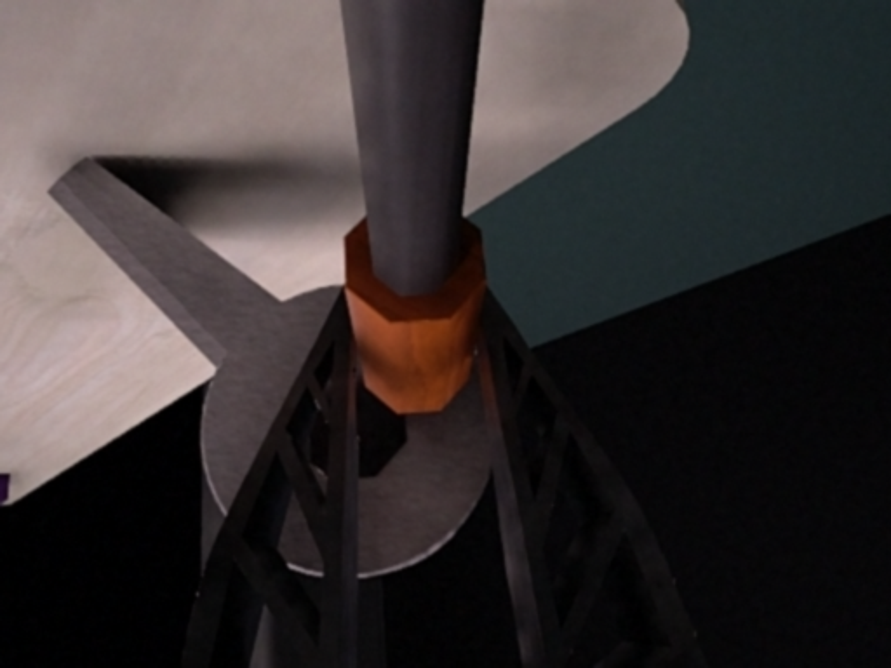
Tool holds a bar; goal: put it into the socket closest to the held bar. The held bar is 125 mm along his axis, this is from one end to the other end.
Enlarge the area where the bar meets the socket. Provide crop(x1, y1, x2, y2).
crop(200, 100, 670, 570)
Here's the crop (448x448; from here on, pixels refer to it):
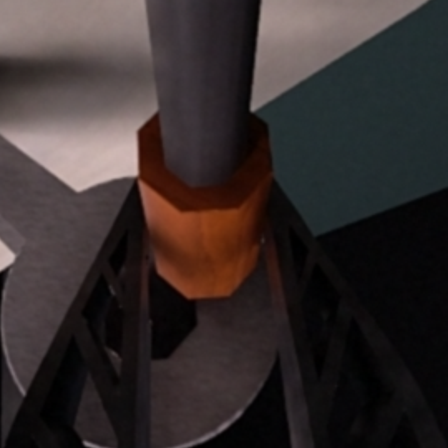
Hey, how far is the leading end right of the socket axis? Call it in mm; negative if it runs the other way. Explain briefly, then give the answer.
Leading end at (205, 251), socket at (142, 307)
Gap along the axis ≈ 8.2 mm
Pushed straight in, it lands at (206, 261)
Its miss has a component of 62.7 px right
Scale that way ≈ 5.42 px/mm
Offset = 62.7 / 5.42 = 11.6 mm
=> +11.6
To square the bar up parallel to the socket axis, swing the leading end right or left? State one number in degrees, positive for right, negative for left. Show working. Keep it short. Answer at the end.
Leading end at (205, 251)
50 mm back along its center line: (203, 105)
If it were straight, that would be at (194, 142)
The difference has a component of 8.4 px right
At about 8.94 px/mm, that's 8.4 / 8.94 = 0.9 mm
Its rear end leans asin(0.9 / 50) = 1° that way, so its leading end points left
=> +1
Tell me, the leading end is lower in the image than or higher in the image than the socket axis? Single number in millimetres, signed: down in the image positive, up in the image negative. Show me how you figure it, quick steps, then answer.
Leading end at (205, 251), socket at (142, 307)
Gap along the axis ≈ 8.2 mm
Pushed straight in, it lands at (206, 261)
Its miss has a component of 45.6 px up in the image
Scale that way ≈ 5.3 px/mm
Offset = 45.6 / 5.3 = 8.6 mm
=> -8.6
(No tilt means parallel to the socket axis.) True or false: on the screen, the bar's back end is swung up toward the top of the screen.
True
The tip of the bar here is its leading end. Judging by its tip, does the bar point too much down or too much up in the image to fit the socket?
down
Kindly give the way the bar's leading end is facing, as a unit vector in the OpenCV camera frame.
[-0.03, 0.37, 0.93]
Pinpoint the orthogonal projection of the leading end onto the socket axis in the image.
(137, 299)
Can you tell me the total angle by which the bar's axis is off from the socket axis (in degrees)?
5°
